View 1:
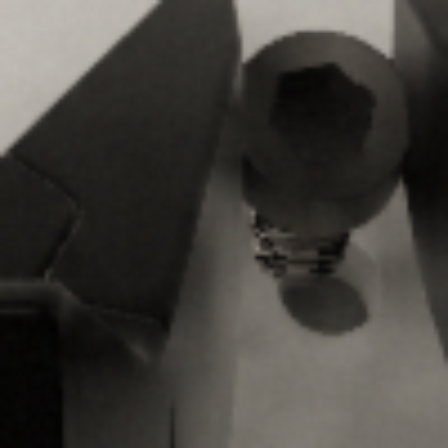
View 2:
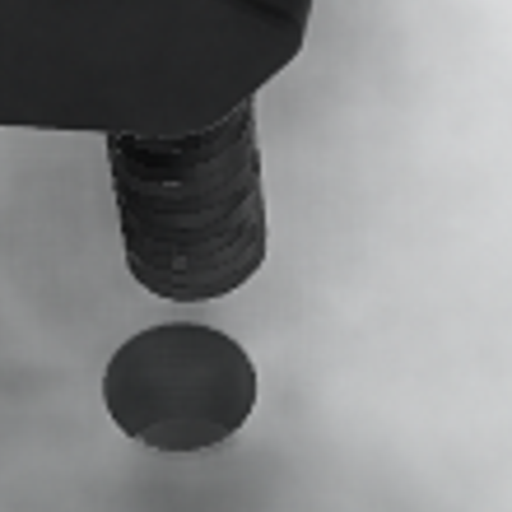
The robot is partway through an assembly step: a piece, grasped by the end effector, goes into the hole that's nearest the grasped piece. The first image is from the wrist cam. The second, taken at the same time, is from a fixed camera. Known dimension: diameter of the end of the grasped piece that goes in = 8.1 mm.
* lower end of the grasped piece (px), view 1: [296, 239]
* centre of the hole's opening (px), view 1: [329, 283]
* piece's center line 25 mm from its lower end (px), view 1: [318, 129]
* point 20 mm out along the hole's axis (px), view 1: [347, 195]
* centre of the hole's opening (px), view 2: [180, 385]
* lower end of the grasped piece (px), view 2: [197, 248]
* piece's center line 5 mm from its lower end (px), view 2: [189, 192]
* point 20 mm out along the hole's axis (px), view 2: [167, 169]
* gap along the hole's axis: 9 mm
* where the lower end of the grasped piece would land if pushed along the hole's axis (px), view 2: [201, 340]
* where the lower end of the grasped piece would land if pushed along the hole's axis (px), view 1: [291, 276]
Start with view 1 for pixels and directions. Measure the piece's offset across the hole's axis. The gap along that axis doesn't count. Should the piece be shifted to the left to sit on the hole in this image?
No
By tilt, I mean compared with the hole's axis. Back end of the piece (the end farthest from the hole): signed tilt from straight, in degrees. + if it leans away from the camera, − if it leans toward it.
-3.2°
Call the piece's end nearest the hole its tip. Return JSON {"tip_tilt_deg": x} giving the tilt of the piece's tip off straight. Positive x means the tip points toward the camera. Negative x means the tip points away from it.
{"tip_tilt_deg": -3.2}
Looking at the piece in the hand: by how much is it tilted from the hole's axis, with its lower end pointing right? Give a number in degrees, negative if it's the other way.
-1.0
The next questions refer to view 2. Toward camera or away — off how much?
3 mm away from the camera.
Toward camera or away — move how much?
3 mm toward the camera.
